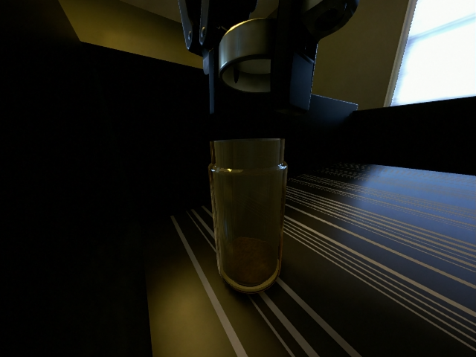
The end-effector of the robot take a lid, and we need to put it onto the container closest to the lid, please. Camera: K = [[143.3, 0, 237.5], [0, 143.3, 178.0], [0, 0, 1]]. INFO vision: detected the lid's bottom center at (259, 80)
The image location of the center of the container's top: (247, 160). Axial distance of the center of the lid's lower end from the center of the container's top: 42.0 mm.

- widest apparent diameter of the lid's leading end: 85 px
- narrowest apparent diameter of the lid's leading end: 38 px
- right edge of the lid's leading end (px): (301, 80)
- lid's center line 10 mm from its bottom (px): (260, 59)
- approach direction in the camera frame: [0.03, 0.95, 0.30]
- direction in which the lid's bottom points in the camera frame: [-0.04, 0.97, 0.23]
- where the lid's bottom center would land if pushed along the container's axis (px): (258, 157)

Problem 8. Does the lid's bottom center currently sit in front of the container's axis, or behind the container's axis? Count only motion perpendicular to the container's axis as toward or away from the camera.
behind

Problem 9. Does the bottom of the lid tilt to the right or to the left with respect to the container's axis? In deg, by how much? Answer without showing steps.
left, 4 degrees

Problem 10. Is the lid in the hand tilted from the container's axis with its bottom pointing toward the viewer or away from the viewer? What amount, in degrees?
toward, 4 degrees
